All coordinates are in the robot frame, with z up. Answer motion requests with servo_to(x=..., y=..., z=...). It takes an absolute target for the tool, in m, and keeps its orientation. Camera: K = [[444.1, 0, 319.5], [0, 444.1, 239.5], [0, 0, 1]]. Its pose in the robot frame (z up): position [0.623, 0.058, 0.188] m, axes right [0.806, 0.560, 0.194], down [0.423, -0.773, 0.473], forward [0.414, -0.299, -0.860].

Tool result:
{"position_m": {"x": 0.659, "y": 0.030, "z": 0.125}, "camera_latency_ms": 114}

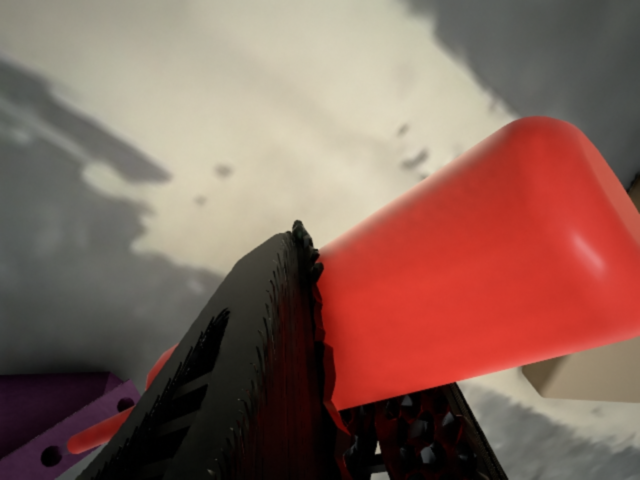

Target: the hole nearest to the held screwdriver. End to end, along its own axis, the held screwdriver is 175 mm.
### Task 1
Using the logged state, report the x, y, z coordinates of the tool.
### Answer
{"x": 0.659, "y": 0.030, "z": 0.125}

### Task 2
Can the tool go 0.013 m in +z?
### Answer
servo_to(x=0.659, y=0.030, z=0.138)
